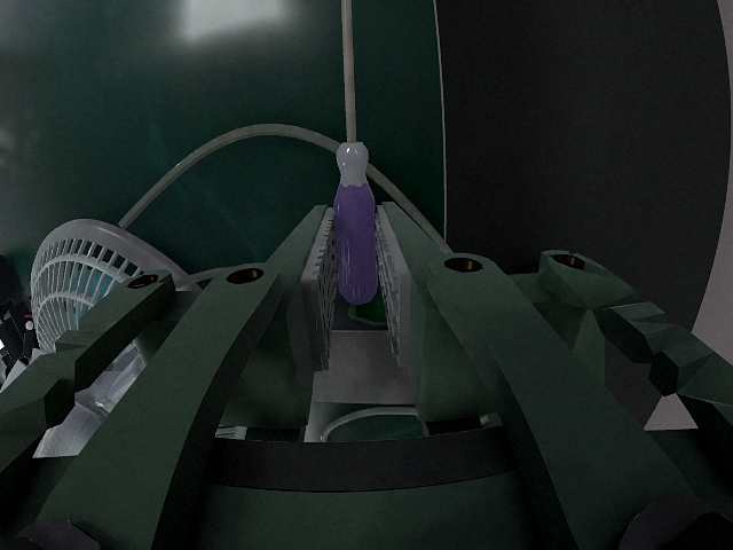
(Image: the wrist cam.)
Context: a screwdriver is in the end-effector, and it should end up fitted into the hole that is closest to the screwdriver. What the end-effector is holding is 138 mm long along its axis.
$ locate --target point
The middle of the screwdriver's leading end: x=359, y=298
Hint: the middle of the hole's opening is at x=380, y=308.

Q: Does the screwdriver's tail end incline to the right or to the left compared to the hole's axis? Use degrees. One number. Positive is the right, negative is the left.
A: 1

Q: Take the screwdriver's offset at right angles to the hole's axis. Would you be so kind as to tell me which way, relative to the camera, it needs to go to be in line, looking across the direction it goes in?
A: Toward the camera

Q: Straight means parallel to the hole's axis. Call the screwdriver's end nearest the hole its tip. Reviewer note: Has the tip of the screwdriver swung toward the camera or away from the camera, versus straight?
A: The tip has swung 6° away from the camera.

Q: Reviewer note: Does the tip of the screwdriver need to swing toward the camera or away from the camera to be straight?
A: The tip needs to swing 6° toward the camera.
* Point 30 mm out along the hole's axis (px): x=377, y=233
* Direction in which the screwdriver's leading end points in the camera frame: [0.03, 0.88, 0.48]
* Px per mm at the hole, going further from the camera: 1.2

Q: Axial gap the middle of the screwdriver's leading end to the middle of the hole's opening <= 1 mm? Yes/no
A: Yes
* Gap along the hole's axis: 1 mm
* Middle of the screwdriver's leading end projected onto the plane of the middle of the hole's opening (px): x=359, y=299
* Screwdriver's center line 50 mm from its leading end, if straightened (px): x=351, y=174
